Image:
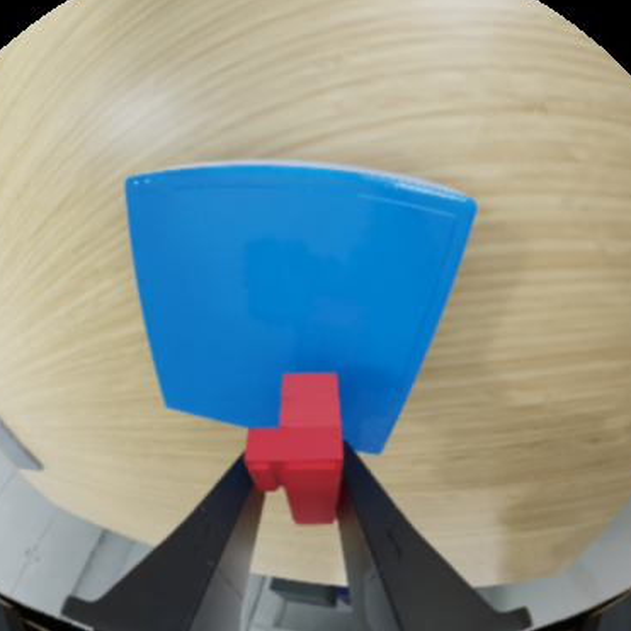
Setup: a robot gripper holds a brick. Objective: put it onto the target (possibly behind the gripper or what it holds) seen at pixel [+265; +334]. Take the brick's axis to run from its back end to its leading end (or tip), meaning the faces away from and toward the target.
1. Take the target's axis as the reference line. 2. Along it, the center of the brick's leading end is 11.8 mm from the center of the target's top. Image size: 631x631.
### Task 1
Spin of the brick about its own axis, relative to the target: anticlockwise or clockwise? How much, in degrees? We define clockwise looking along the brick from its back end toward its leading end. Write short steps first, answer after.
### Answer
Across its leading end, its midline runs from (289, 421) to (334, 420)
Matched to the target, that would run from (289, 419) to (334, 421)
So it's rolled about 8° anticlockwise
So: 8° anticlockwise
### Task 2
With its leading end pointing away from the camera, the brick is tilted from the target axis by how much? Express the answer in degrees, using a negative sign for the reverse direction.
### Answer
-3
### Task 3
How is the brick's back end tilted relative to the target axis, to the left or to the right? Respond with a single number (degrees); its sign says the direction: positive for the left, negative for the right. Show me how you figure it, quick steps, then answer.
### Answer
Leading end at (312, 420)
30 mm back along its center line: (312, 501)
If it were straight, that would be at (290, 493)
The difference has a component of 24.2 px to the right
At about 3.33 px/mm, that's 24.2 / 3.33 = 7.3 mm
Its back end leans asin(7.3 / 30) = 14° that way, so its leading end points to the left
So: -14
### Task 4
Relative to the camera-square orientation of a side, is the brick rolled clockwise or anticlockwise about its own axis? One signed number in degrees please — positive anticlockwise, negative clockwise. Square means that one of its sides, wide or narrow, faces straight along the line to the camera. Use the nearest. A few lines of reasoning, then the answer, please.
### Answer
Across its leading end, its midline runs from (289, 421) to (334, 420)
Square to the camera, that would run from (289, 420) to (334, 420)
So it's rolled about 2° anticlockwise
So: 2
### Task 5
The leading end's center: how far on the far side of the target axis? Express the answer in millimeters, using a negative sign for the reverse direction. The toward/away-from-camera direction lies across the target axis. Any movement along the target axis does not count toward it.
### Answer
17.8
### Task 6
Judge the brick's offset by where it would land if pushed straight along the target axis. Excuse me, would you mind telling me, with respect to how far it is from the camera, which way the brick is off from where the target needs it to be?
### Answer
Too far from the camera
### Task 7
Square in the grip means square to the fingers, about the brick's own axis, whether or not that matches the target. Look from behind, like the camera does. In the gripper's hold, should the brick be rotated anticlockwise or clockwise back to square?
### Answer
It should be rotated clockwise by 4 degrees.
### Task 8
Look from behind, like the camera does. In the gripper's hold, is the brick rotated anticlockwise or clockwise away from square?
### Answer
It's rotated anticlockwise by 4 degrees.
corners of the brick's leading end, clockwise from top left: (282, 373), (336, 372), (333, 453), (295, 454)
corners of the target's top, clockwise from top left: (120, 176), (474, 205), (380, 462), (164, 408)
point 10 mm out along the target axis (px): (255, 350)
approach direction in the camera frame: [0.23, -0.64, 0.74]
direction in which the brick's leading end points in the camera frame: [0.01, -0.74, 0.67]
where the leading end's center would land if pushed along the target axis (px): (318, 398)
